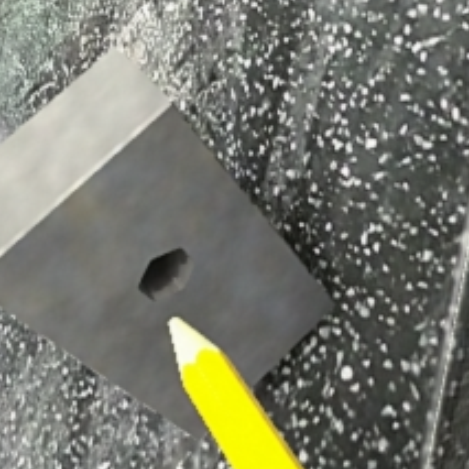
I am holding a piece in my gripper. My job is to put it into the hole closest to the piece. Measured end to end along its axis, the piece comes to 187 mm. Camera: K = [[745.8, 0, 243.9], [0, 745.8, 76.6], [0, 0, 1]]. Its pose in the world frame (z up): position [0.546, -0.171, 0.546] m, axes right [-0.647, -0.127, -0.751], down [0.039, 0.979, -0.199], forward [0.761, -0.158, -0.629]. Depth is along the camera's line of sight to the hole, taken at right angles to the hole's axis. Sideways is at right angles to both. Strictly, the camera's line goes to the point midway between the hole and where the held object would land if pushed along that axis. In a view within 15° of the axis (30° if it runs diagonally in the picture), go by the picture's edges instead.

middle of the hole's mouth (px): x=167, y=274
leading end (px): x=173, y=320
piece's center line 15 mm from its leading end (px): x=218, y=390
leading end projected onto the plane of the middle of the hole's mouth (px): x=144, y=278
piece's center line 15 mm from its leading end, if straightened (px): x=221, y=389
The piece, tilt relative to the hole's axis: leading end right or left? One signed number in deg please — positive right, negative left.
1
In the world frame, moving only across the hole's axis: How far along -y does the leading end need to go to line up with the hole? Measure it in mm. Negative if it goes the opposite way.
1
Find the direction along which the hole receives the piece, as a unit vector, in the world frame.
[0.89, -0.45, 0.00]
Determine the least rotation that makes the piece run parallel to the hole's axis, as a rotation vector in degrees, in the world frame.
[-1, -1, 1]
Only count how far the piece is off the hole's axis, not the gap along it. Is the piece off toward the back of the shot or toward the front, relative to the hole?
Toward the front
